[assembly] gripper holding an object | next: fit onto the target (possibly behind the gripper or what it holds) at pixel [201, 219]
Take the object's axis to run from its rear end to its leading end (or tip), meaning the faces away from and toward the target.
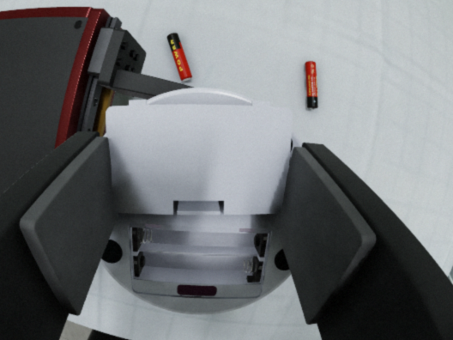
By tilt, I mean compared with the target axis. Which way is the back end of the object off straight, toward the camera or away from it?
Away from the camera, by 6°.
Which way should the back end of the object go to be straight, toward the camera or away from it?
Toward the camera, by 6°.
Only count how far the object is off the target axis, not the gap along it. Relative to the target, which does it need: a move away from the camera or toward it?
away
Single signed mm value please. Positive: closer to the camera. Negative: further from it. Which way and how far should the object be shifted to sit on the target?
-9.4
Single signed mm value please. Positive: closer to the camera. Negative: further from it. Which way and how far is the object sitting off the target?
9.4
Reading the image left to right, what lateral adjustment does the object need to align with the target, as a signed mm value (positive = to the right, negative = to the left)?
+0.6 mm
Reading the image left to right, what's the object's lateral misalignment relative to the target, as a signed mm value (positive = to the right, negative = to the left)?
-0.6 mm
